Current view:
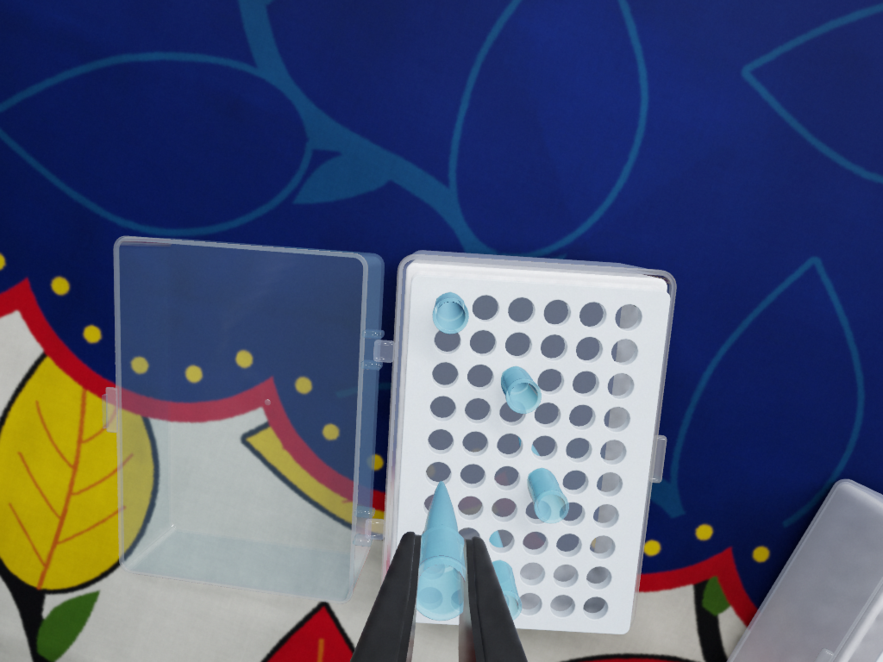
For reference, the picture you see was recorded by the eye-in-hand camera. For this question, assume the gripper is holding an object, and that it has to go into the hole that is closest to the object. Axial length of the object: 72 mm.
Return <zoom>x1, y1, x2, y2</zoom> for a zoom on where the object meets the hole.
<zoom>340, 420, 520, 600</zoom>
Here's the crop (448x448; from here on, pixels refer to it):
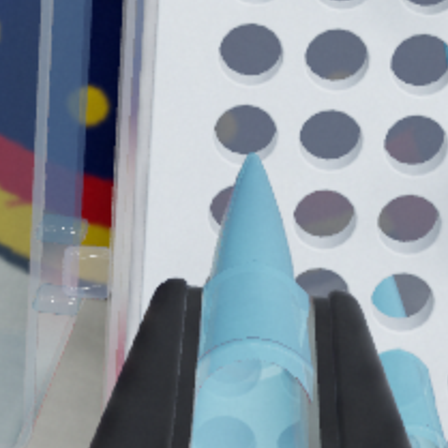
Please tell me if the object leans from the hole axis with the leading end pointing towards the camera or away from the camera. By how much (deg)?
away, 10 deg
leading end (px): (252, 159)
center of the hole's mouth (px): (250, 55)
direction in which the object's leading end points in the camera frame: [0.00, 0.00, 1.00]
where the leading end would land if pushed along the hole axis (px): (252, 55)
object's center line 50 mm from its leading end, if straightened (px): (253, 422)
